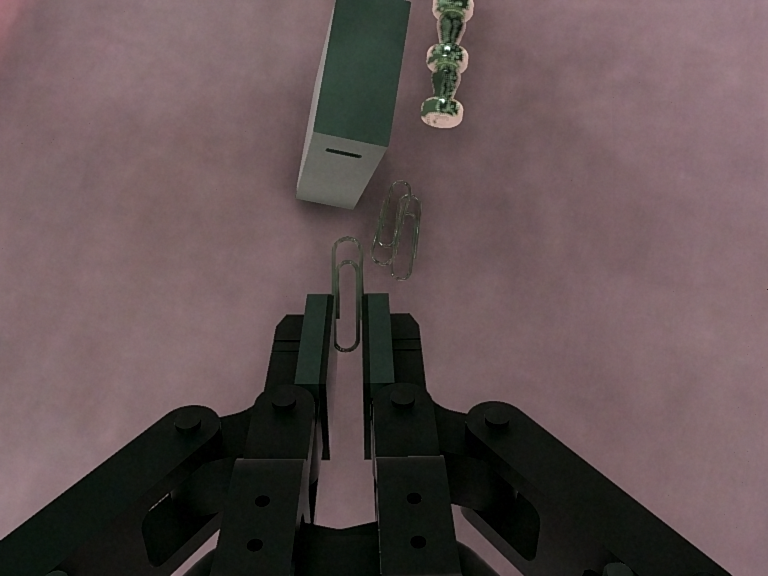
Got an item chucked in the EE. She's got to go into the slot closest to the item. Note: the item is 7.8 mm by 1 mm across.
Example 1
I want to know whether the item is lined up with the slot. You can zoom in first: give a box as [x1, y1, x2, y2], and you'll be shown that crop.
[210, 100, 500, 390]
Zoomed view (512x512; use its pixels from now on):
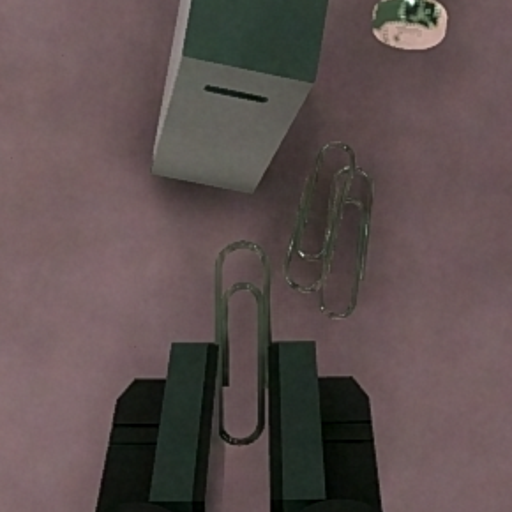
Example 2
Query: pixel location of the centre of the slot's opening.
(236, 94)
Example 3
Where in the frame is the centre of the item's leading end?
(242, 240)
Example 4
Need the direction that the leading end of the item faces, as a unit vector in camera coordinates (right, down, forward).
[-0.01, -0.99, 0.13]
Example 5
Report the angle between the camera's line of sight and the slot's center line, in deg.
70°
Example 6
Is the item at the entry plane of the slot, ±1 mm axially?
no
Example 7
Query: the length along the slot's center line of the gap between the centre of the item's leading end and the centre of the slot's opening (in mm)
22.6 mm
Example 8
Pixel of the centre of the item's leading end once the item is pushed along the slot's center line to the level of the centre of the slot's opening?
(267, 88)
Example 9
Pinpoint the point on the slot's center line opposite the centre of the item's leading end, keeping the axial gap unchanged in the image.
(211, 243)
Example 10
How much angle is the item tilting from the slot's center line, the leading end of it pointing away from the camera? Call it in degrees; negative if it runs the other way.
-3
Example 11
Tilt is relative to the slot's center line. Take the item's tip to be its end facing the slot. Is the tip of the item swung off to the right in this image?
No.
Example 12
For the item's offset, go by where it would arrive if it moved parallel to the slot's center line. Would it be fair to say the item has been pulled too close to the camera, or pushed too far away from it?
pulled
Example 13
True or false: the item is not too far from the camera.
True
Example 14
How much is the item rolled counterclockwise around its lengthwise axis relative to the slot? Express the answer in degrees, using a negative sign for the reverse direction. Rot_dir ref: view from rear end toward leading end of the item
15
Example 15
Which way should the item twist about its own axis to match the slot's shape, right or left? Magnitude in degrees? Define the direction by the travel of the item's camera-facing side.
right, 15°
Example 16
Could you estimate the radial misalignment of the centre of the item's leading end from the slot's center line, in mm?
6.4 mm
